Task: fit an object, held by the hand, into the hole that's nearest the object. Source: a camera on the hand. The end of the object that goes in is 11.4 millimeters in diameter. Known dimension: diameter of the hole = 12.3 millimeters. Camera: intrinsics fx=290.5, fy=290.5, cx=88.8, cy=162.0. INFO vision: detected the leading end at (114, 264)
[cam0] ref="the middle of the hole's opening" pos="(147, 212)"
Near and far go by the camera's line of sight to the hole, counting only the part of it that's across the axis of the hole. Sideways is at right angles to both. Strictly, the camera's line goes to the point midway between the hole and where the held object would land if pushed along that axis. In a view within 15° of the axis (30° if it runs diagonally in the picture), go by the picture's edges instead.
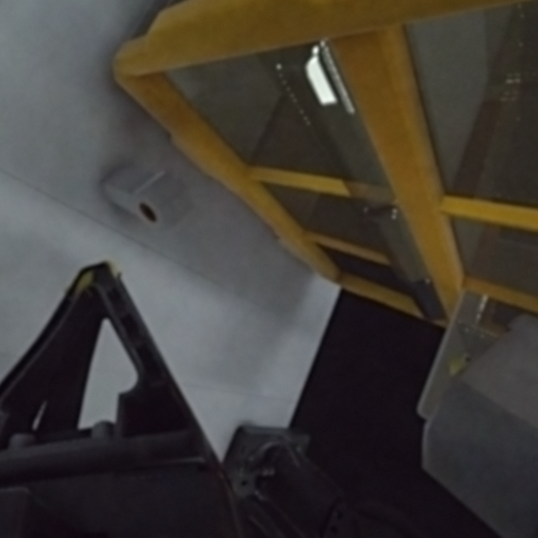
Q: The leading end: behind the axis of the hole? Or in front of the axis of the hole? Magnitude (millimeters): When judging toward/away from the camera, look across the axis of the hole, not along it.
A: in front, 4 mm
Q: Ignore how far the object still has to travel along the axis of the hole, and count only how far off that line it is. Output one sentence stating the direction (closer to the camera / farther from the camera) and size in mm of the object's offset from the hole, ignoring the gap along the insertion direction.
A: The object is 4 mm closer to the camera.
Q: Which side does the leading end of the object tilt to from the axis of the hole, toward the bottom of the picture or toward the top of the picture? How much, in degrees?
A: 0°
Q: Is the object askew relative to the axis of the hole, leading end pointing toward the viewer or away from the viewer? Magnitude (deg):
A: toward, 2°
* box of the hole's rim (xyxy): [139, 202, 156, 222]
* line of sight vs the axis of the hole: 65°
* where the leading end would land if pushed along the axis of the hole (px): (161, 223)
